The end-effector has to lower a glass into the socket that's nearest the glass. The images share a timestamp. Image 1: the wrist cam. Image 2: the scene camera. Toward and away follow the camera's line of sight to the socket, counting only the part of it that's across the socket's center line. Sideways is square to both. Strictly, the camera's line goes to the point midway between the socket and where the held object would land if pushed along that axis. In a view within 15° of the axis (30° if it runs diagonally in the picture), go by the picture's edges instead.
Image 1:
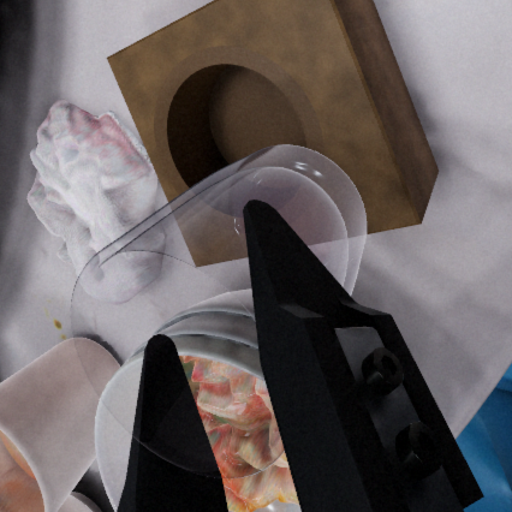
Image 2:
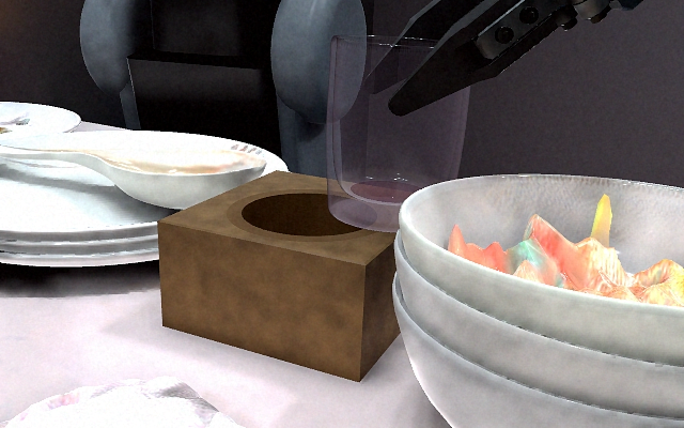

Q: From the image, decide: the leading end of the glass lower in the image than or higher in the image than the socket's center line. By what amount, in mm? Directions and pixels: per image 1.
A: Lower, 31.8 mm

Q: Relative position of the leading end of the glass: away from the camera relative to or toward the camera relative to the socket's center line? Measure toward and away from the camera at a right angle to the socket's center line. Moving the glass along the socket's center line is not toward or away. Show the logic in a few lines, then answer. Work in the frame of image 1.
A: Image 1: leading end at (295, 213), socket at (232, 143)
Image 2: leading end at (387, 213), socket at (309, 212)
Let g be the gap along the axis, d the offset away from image 1's camera, and s the offset downward in image 1
s ≈ 31.8 mm
In image 1 it looks -6.5 mm out along the axis: 0.59 g + 0.8 d - 0.13 s = -6.5
In image 2 it looks 0.4 mm out along the axis: 0.95 g - 0.31 d - 0.04 s = 0.4
Solving: g = 0.6 mm, d = -3.4 mm
So: Toward
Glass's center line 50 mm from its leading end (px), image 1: (218, 307)
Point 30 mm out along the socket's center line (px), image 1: (179, 175)
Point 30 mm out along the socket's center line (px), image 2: (311, 140)
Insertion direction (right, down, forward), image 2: [-0.04, 0.95, 0.32]
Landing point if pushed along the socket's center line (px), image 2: (387, 215)
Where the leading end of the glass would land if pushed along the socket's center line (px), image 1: (296, 212)
